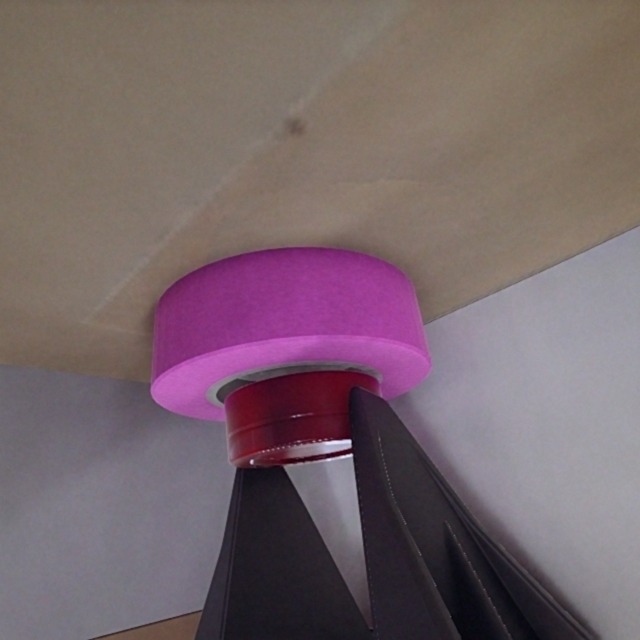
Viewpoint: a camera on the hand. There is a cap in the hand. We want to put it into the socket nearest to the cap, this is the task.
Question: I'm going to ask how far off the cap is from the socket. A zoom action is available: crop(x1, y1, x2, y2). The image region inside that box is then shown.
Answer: crop(150, 250, 440, 540)
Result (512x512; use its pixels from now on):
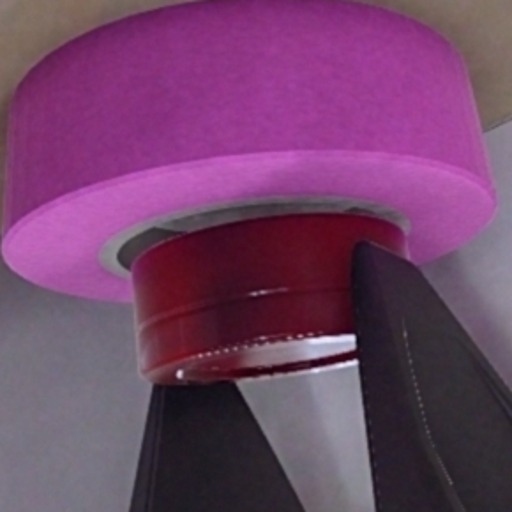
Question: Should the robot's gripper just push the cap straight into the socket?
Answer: No. Move the cap 2.0 mm left and 2.4 mm farther from the camera. Then slide it straight in.
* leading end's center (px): (270, 256)
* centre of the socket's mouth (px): (257, 249)
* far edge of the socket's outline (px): (261, 281)
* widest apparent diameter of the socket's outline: 278 px
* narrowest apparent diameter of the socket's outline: 77 px
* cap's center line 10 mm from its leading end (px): (277, 317)
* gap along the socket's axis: 2.0 mm
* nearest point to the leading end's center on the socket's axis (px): (258, 261)
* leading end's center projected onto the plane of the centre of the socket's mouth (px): (269, 244)
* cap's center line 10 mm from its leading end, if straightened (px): (276, 317)
